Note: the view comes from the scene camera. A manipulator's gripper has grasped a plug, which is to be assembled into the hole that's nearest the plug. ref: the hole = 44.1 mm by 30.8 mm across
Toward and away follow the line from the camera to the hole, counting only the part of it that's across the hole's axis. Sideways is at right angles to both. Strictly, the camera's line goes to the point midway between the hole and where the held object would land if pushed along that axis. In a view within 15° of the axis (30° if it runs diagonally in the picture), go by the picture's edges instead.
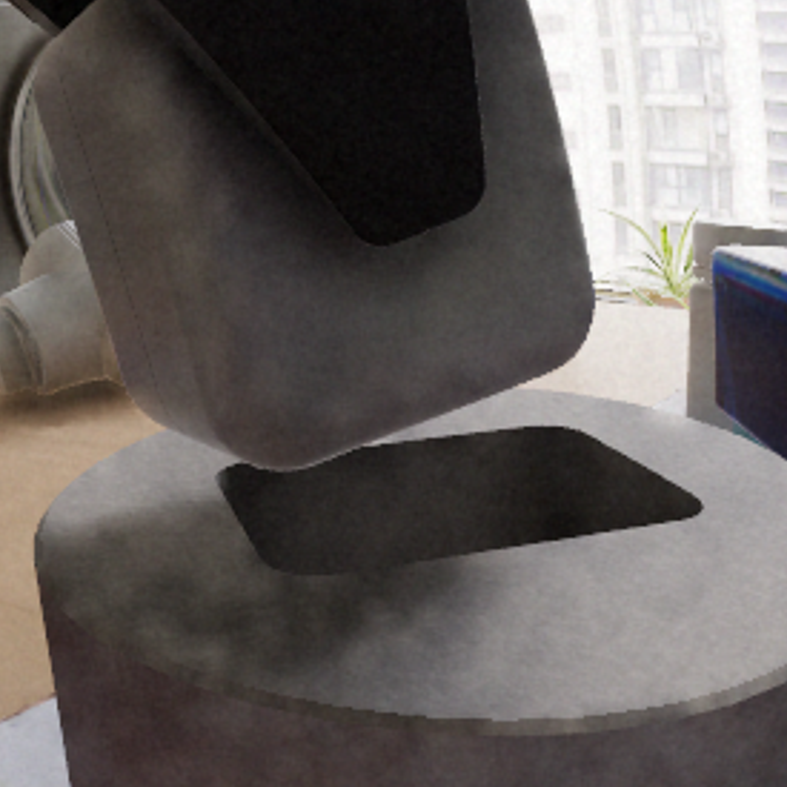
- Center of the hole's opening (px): (453, 485)
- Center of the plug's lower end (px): (373, 400)
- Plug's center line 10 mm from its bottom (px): (350, 298)
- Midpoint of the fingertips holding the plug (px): (344, 225)
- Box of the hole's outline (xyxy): [207, 421, 723, 583]
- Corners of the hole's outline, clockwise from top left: (207, 466), (565, 421), (723, 513), (274, 583)
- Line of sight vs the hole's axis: 70 deg
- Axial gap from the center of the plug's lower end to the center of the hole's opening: 8.4 mm
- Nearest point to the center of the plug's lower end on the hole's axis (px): (452, 400)
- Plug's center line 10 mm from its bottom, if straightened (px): (367, 296)
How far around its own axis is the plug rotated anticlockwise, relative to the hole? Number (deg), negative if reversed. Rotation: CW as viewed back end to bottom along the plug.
14
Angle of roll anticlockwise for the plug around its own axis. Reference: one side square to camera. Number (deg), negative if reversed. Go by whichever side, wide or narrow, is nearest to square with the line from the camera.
30
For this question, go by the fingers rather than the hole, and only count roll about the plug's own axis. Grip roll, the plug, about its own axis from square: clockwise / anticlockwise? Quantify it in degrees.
15 deg anticlockwise
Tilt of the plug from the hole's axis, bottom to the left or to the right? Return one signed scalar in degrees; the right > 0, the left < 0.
9
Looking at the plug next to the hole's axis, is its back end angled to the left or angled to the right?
Left
